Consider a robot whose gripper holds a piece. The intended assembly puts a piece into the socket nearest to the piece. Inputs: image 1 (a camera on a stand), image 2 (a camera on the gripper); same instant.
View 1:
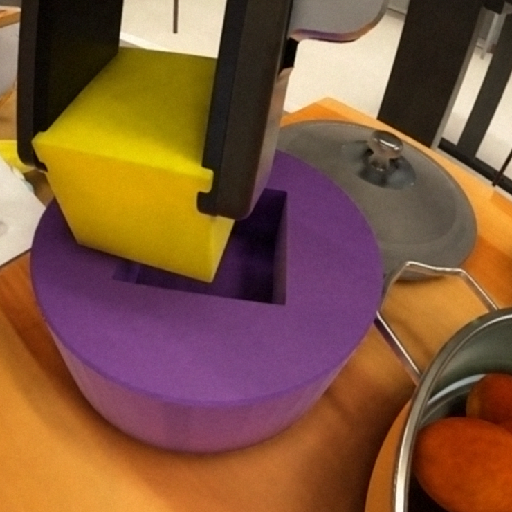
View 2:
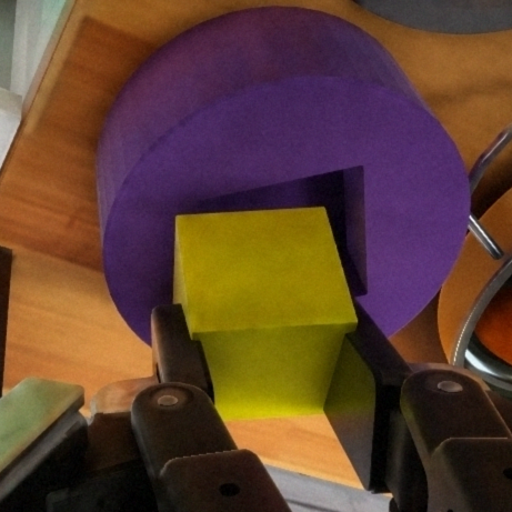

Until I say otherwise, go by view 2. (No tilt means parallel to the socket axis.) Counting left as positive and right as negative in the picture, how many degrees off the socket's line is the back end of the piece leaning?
4°

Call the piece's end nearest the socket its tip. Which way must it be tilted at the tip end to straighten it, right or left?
left

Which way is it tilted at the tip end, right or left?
right

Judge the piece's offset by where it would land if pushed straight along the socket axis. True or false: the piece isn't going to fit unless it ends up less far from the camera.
False

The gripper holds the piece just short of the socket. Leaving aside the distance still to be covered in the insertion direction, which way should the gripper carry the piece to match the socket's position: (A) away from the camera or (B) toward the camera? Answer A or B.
A

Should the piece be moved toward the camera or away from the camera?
away from the camera

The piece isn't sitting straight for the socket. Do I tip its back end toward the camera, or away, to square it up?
Toward

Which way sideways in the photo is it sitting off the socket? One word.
left

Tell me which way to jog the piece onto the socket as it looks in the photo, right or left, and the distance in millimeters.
Right, 9.1 millimeters

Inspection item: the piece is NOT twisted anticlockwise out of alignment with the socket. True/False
True
